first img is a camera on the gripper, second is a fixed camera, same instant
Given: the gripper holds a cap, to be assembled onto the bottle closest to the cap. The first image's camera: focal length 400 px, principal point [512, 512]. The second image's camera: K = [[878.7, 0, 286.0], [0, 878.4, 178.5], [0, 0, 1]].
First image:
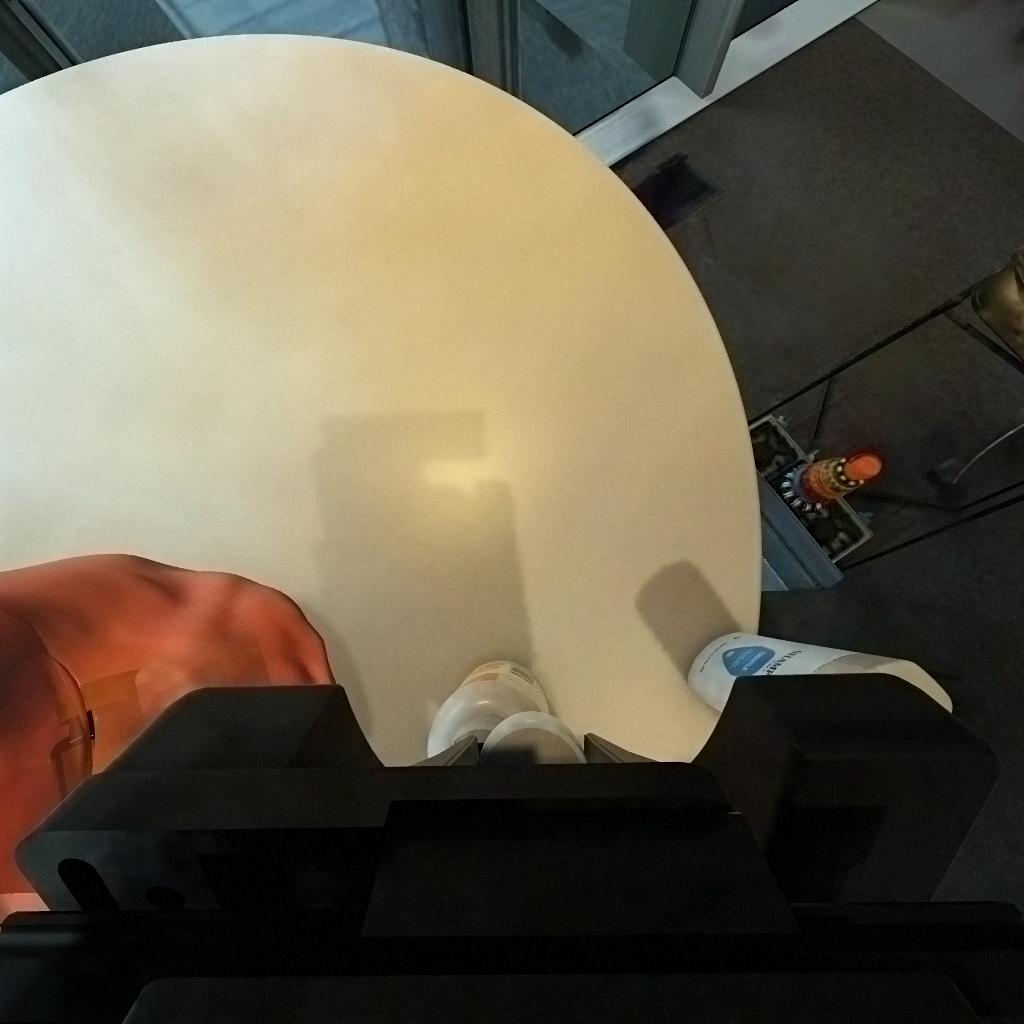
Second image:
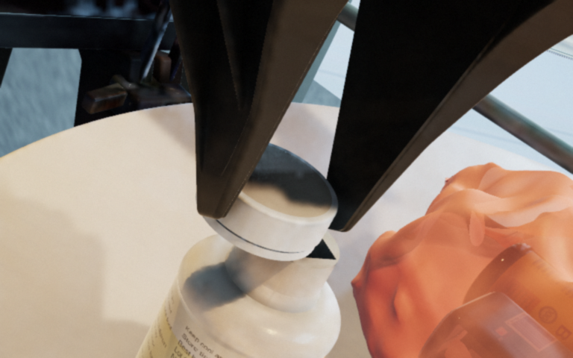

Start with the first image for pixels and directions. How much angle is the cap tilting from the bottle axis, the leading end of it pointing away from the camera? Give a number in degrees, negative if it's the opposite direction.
1
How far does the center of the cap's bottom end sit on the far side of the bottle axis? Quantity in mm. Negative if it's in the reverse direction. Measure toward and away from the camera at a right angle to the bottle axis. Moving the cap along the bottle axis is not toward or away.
-9.3
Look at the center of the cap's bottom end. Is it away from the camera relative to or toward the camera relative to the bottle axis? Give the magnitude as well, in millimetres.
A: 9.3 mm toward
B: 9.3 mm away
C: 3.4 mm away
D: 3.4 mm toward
A
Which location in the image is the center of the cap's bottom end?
[532, 767]
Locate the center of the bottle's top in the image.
[481, 772]
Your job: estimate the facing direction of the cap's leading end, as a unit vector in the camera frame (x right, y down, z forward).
[0.05, 0.22, 0.97]
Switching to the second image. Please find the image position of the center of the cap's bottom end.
[256, 216]
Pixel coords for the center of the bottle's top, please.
[295, 235]
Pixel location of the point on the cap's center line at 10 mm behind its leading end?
[270, 189]
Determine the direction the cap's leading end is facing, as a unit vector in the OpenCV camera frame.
[-0.41, 0.78, 0.47]
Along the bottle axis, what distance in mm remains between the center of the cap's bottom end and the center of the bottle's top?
8.5 mm
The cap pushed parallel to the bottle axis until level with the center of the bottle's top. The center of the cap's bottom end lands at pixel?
[245, 238]
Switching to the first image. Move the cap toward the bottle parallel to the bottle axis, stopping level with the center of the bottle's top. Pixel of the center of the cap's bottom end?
[532, 758]
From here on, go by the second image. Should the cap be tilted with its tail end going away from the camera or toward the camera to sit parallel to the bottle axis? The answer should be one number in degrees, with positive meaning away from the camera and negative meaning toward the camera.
1
